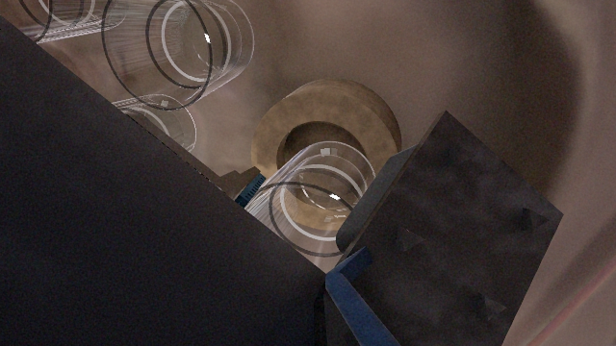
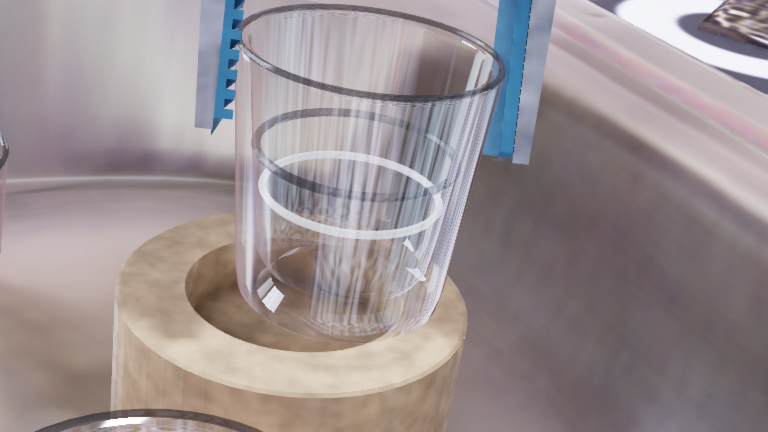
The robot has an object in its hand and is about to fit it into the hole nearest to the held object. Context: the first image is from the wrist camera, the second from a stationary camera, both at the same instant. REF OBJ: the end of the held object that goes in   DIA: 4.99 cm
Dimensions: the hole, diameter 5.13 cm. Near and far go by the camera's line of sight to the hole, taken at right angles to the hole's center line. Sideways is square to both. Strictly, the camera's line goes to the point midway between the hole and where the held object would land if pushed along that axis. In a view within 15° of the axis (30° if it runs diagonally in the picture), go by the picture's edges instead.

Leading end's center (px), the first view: (332, 180)
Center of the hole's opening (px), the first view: (321, 166)
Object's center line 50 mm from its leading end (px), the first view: (307, 232)
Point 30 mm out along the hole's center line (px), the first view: (306, 192)
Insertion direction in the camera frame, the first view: [0.27, -0.41, 0.87]
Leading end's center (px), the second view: (337, 290)
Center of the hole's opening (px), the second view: (295, 290)
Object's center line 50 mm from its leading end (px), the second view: (365, 92)
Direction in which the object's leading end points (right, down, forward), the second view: [-0.14, 0.88, 0.45]
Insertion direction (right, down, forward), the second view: [-0.14, 0.89, 0.44]
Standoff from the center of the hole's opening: 1.4 mm
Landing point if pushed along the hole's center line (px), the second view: (336, 295)
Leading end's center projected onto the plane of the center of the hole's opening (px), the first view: (333, 179)
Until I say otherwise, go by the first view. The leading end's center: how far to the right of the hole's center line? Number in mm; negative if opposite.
+9.2
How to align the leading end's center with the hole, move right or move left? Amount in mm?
Left, 9.2 mm
